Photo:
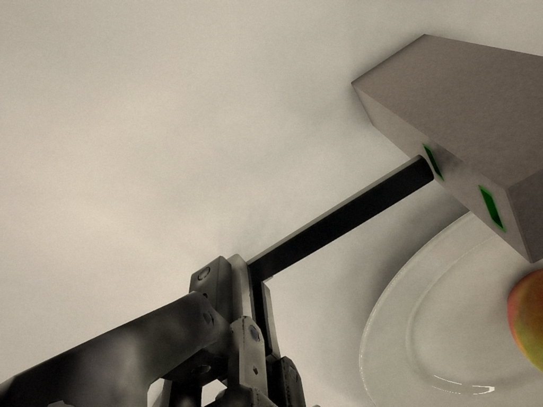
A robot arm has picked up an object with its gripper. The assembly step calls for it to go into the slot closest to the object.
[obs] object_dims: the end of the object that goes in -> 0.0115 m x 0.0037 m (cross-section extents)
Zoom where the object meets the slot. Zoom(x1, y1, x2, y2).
zoom(340, 100, 480, 240)
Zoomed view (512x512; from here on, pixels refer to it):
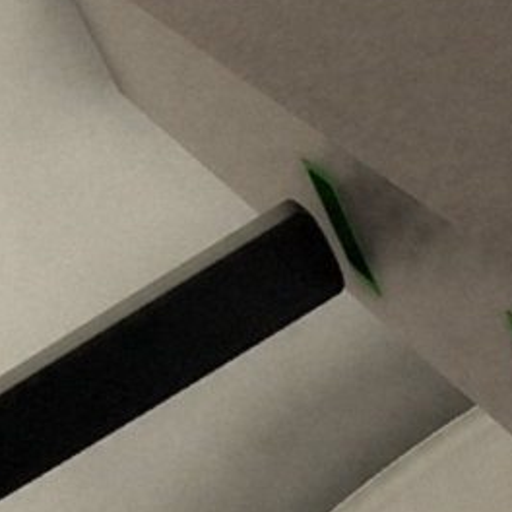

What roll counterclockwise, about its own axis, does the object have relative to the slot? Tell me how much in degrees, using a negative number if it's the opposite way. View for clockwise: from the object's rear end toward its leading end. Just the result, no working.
1

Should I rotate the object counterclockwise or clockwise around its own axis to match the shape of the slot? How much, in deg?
1 degree clockwise

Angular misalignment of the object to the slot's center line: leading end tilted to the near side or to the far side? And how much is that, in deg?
2 degrees to the near side

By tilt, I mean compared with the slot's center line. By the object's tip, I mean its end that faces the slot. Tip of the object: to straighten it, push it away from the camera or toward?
Away

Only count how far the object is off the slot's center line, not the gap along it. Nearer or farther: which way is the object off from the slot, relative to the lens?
Farther

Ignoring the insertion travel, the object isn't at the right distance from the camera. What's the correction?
Bring it closer to the camera.
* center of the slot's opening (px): (341,226)
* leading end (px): (323,240)
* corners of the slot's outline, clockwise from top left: (306,166), (331,184), (376,286), (350,265)
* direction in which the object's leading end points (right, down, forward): [0.83, -0.52, -0.21]
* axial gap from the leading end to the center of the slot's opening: 1.7 mm
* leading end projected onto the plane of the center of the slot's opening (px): (339,231)
